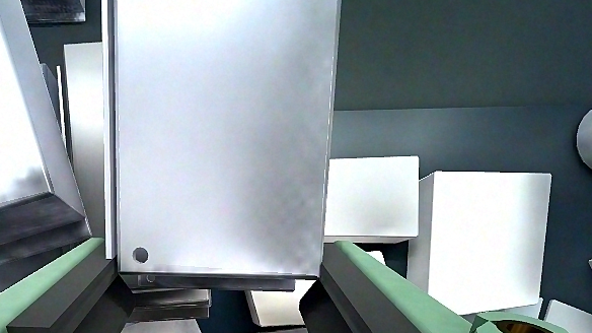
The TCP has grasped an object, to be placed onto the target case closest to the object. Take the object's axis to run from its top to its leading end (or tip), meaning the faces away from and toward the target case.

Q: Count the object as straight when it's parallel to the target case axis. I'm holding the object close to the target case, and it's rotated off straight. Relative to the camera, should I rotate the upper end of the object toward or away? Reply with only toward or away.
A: away

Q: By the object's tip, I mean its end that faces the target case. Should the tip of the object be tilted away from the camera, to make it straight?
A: No

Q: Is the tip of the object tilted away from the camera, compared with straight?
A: Yes

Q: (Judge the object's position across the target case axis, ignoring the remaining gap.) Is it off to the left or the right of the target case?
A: right

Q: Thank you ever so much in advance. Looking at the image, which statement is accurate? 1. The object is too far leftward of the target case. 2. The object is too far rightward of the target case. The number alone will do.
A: 2

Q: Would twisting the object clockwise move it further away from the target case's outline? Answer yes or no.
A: Yes

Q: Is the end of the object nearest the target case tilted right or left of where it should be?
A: right

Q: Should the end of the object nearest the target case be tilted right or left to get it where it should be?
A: left

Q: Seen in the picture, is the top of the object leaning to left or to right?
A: left
